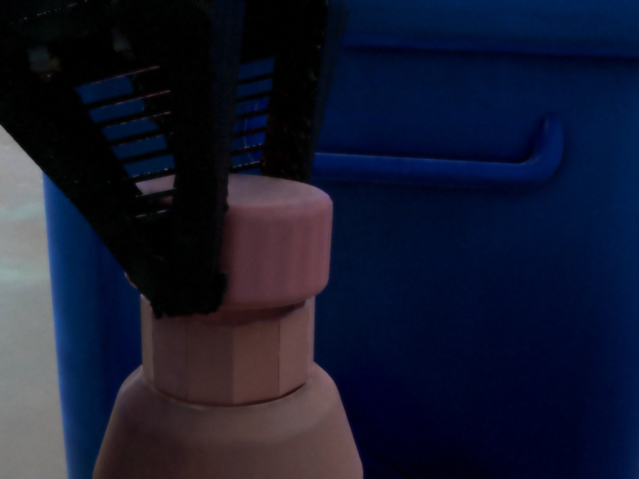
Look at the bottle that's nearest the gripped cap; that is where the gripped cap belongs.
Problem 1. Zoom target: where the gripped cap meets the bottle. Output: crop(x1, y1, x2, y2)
crop(10, 109, 380, 479)
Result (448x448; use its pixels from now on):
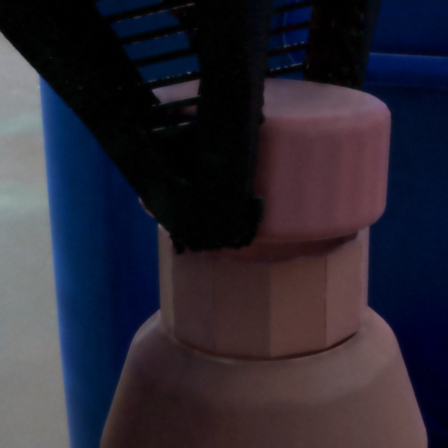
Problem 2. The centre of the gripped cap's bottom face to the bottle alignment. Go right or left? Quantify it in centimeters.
0.0 cm
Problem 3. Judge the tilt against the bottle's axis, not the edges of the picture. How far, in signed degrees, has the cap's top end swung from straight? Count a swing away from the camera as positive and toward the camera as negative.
+6°
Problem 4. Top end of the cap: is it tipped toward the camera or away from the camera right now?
away
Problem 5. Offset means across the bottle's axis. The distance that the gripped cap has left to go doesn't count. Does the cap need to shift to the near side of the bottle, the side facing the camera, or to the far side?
far
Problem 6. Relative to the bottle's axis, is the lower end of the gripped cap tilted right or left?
Left
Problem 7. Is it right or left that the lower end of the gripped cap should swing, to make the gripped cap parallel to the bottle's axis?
Right
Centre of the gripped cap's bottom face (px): (262, 211)
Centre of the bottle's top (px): (264, 222)
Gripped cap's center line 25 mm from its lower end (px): (267, 98)
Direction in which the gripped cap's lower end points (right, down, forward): [-0.06, 0.98, 0.21]
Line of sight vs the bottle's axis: 69°
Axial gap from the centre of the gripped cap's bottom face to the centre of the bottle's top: 0.6 cm
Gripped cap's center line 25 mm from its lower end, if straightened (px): (262, 101)
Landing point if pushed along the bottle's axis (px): (262, 238)
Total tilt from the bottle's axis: 6°
